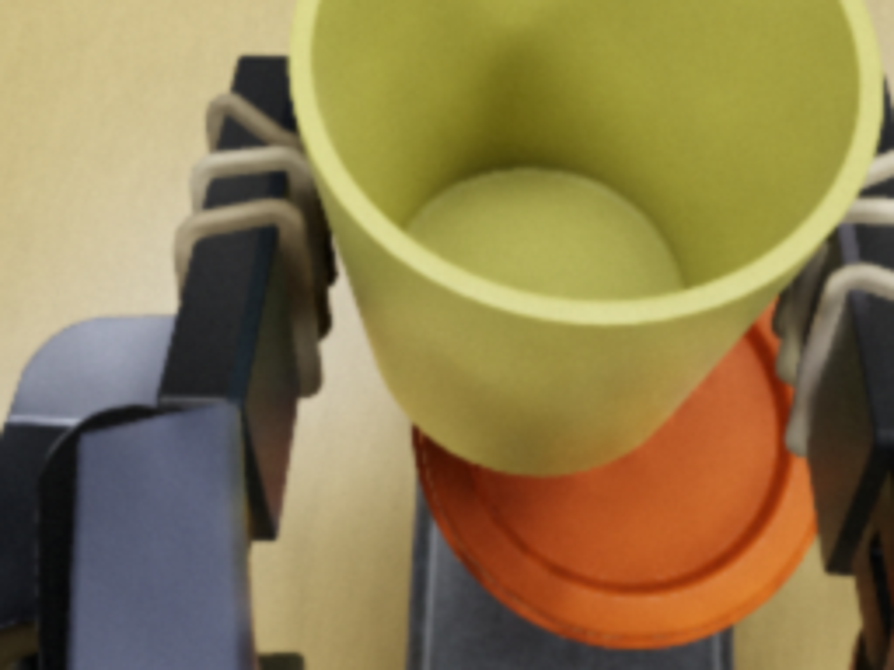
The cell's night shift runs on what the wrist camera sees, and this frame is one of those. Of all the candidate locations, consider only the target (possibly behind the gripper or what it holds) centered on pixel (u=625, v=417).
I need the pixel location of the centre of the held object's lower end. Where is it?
[531, 312]
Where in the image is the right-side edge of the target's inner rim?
[792, 415]
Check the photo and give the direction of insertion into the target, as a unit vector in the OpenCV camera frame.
[0.08, 0.36, 0.93]
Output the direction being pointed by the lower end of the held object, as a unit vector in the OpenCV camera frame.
[0.03, 0.55, 0.84]
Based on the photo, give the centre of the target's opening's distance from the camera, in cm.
17.2 cm
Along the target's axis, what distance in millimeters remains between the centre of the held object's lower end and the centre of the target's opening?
Can't tell exactly from nearly end-on: roughly 8 to 26 mm. A side view would settle it.
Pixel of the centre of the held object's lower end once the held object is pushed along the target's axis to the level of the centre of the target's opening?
[525, 342]
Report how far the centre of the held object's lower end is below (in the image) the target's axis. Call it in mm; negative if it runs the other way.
-9.1
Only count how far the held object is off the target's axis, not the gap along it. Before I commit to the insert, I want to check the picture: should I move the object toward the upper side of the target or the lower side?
Move it toward the lower side in the picture.
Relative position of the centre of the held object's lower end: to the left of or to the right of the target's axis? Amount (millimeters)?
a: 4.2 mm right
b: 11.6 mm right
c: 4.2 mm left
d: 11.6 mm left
d
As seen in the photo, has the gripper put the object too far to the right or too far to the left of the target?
It has put it too far to the left.
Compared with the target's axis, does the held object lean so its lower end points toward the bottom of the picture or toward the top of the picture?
Down
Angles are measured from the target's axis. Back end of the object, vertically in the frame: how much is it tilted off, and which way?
12°, up
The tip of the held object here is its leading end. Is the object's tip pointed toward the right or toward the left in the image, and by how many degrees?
Toward the left, 3°
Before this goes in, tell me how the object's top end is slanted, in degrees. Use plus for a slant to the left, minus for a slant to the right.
-3°
